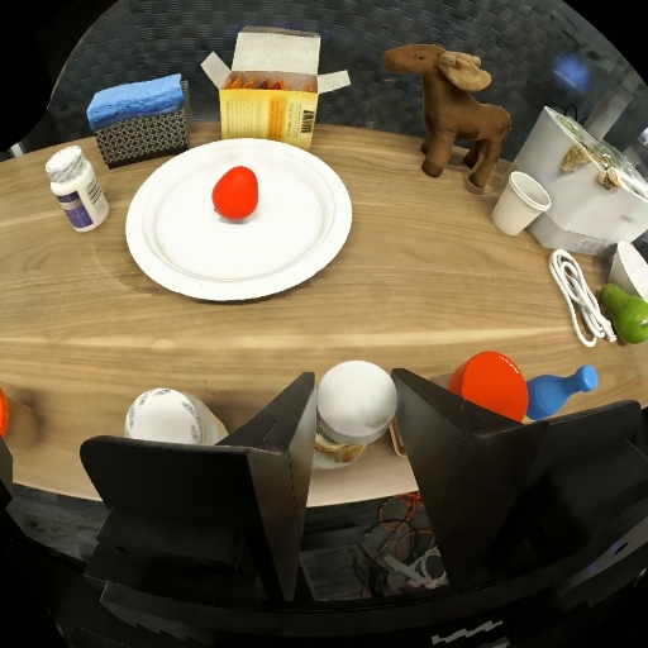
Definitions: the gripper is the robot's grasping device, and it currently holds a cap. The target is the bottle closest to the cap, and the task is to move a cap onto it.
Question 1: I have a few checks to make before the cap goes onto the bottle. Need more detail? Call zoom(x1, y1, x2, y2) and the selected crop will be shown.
zoom(270, 330, 410, 470)
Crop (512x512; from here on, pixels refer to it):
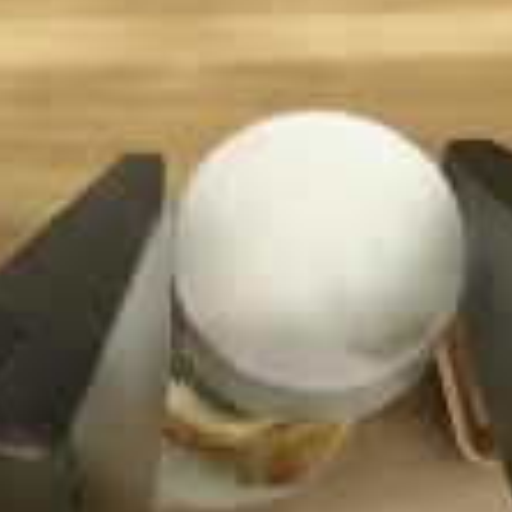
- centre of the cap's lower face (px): (310, 285)
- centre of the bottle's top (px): (249, 335)
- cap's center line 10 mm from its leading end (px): (318, 246)
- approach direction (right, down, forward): [-0.16, 0.43, 0.89]
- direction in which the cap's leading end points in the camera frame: [0.02, 0.56, 0.83]
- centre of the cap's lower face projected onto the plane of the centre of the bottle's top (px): (247, 332)
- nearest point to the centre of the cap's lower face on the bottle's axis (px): (312, 288)

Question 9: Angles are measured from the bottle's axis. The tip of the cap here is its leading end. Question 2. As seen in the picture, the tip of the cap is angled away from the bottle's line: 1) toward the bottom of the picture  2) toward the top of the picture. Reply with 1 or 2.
1

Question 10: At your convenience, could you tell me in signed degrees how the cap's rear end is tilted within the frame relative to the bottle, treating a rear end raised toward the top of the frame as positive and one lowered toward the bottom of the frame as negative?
+9°

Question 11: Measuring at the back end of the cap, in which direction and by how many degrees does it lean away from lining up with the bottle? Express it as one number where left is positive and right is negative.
+10°

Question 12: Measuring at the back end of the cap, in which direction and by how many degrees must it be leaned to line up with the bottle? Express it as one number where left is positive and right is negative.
-10°
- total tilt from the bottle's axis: 13°
